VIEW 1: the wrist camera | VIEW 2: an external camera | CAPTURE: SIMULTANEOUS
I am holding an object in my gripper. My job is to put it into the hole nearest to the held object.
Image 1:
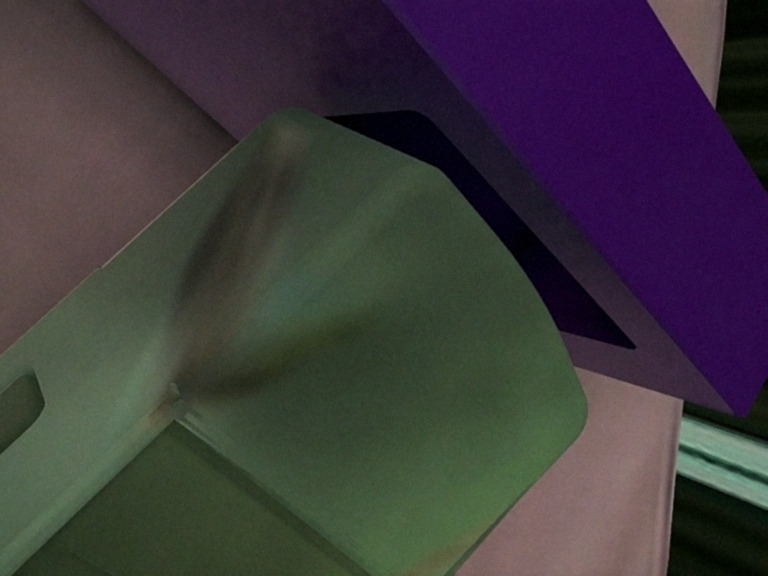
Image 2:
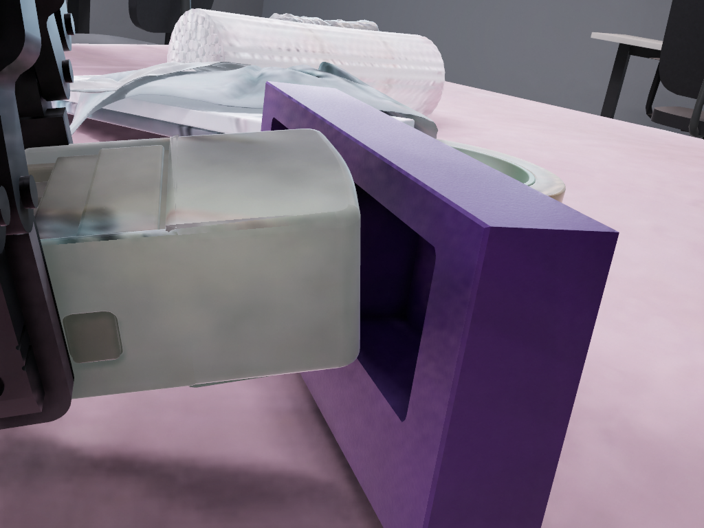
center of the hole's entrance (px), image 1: (458,234)
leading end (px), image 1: (459,246)
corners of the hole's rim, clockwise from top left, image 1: (280,119), (421,108), (642,352), (480,309)
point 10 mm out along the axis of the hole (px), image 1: (421,290)
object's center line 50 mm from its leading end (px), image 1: (174,526)
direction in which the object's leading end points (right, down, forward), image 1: [0.71, -0.69, 0.13]
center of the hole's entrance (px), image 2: (373,289)
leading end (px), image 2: (350,236)
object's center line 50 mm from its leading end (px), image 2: (109,257)
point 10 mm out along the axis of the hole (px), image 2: (329,288)
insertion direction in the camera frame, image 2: [0.94, 0.02, 0.35]
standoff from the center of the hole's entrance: 5 mm
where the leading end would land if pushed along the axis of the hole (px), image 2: (371,237)
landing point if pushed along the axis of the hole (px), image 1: (479,216)
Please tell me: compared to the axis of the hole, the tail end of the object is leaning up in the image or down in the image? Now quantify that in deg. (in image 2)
down, 7 degrees
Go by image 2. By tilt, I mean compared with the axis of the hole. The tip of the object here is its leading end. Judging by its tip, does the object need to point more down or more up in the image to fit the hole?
down
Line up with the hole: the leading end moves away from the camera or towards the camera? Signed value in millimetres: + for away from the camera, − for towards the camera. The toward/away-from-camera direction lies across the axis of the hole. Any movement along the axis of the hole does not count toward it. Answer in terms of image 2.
-2
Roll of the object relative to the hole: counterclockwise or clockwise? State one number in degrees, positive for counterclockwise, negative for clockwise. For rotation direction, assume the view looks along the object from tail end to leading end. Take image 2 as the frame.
-8
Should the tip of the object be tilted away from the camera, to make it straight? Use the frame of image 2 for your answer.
Yes
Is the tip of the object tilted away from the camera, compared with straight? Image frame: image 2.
No
